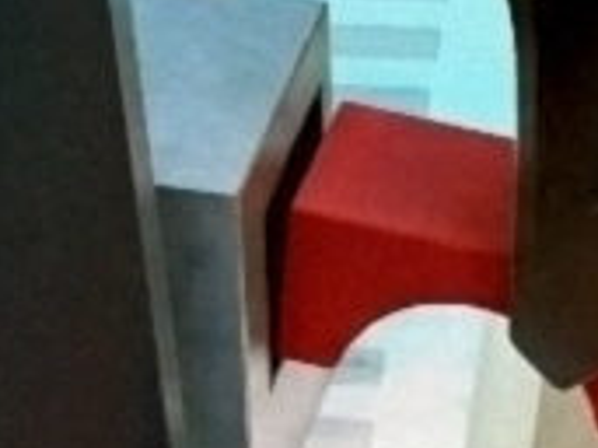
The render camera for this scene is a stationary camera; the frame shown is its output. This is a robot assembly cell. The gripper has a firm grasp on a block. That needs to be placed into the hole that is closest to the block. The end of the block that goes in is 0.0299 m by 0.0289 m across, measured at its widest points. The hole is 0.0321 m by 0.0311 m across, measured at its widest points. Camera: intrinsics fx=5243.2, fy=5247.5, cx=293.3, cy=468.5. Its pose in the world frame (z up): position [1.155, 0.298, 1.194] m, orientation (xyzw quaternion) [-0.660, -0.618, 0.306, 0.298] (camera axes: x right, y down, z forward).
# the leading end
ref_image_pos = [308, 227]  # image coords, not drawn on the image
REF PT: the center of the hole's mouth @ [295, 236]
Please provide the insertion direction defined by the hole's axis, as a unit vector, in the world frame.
[-0.31, -0.95, 0.00]
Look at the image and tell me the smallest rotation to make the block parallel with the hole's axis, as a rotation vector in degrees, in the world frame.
[6, -2, 1]
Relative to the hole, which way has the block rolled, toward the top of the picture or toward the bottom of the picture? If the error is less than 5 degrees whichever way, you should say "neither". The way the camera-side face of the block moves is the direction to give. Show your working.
Across its leading end, its midline runs from [301, 301] to [315, 151]
Matched to the hole, that would run from [301, 301] to [314, 151]
So it's rolled about 1° toward the top of the picture
Final answer: neither
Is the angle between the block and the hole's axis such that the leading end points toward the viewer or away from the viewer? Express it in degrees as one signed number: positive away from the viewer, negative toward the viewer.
-3
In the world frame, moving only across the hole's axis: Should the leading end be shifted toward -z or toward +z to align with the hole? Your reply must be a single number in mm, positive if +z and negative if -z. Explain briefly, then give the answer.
Move toward the bottom of the picture ≈ 1.7 mm, along [0.59, -0.19, -0.79]
Move away from the viewer ≈ 1.1 mm, along [-0.75, 0.24, -0.61]
z: 1.7 × -0.79 + 1.1 × -0.61 = -2.0 mm
Final answer: -2.0
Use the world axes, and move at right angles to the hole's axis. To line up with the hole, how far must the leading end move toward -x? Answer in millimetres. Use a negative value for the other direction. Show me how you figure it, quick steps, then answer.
Move toward the bottom of the picture ≈ 1.7 mm, along [0.59, -0.19, -0.79]
Move away from the viewer ≈ 1.1 mm, along [-0.75, 0.24, -0.61]
x: 1.7 × 0.59 + 1.1 × -0.75 = 0.2 mm
Final answer: -0.2
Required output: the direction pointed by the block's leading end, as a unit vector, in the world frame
[-0.31, -0.94, 0.10]
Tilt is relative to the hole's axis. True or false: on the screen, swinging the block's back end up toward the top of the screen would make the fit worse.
False
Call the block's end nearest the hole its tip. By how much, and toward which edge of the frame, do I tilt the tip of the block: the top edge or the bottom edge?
5° toward the bottom edge
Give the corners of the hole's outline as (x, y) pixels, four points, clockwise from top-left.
[319, 93], [325, 256], [271, 380], [264, 215]
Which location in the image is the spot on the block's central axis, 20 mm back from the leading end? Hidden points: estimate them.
[435, 255]
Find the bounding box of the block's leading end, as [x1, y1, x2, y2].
[275, 96, 341, 359]
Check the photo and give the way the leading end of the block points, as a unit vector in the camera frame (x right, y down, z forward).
[-0.96, -0.22, 0.16]
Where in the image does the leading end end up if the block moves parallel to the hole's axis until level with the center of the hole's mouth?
[295, 225]
